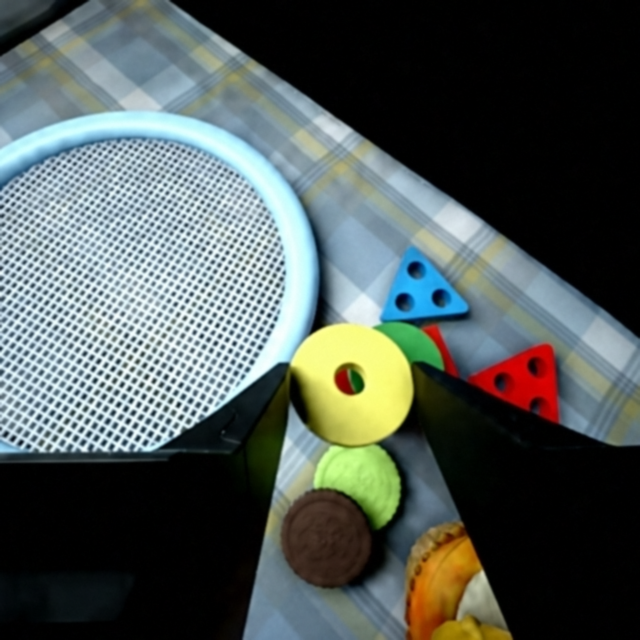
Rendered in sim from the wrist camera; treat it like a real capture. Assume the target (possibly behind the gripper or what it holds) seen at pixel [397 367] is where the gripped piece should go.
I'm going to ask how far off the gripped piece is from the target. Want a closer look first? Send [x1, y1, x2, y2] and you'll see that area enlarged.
[140, 250, 480, 590]
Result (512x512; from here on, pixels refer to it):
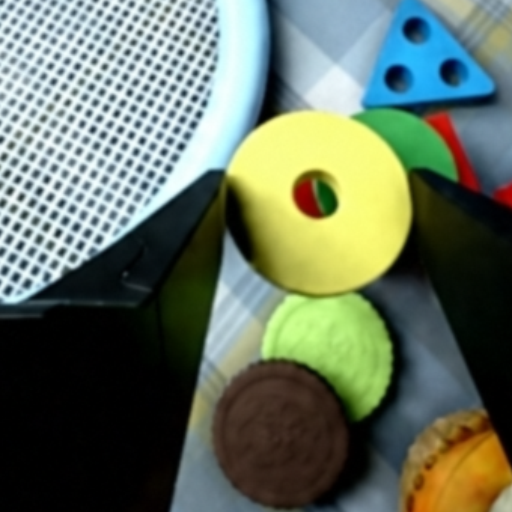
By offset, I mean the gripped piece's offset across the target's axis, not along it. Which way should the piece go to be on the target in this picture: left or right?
right
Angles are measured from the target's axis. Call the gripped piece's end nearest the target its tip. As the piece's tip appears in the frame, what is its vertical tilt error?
Tip tilted down
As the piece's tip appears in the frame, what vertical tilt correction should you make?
Tip tilted up
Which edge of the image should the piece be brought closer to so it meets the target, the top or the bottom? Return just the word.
top
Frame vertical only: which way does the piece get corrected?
Toward the top
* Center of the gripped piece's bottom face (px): [314, 203]
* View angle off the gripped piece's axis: 18 deg
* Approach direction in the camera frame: [-0.02, 0.25, 0.97]
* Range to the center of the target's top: 14.6 cm
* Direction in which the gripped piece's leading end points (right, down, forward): [-0.02, 0.48, 0.88]
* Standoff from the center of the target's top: 24.3 mm
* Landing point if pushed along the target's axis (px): [305, 206]
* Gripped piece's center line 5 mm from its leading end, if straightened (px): [317, 202]
